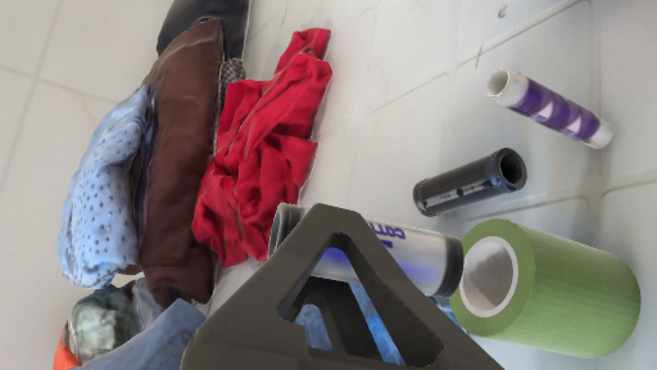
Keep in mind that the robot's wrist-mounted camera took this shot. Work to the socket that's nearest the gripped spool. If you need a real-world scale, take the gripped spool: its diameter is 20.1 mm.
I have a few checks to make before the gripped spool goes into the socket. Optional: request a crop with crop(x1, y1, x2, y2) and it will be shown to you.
crop(180, 40, 510, 370)
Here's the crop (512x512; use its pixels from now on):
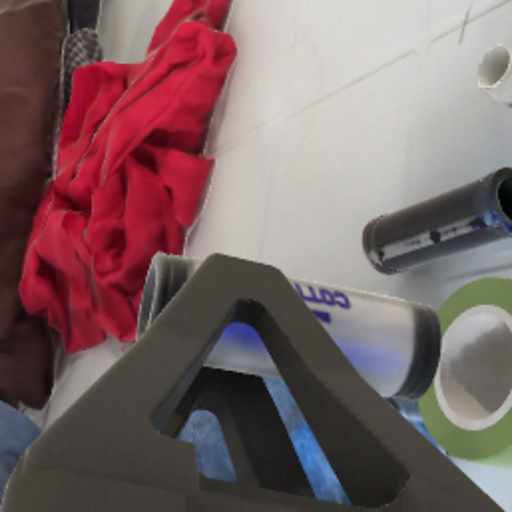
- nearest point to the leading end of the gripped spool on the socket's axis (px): (419, 351)
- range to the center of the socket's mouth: 20.3 cm
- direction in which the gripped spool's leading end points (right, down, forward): [0.96, 0.20, 0.21]
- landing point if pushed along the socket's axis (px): (476, 367)
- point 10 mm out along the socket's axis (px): (441, 357)
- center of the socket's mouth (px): (477, 366)
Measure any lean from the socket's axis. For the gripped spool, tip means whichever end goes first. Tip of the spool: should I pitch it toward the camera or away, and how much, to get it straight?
Away, 14°
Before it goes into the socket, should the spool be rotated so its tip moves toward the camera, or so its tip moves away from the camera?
It should be rotated so its tip moves away from the camera.
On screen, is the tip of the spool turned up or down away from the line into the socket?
up
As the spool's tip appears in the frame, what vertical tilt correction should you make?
Tip tilted down
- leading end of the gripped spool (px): (419, 352)
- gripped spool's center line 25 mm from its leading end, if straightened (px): (319, 326)
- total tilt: 15°
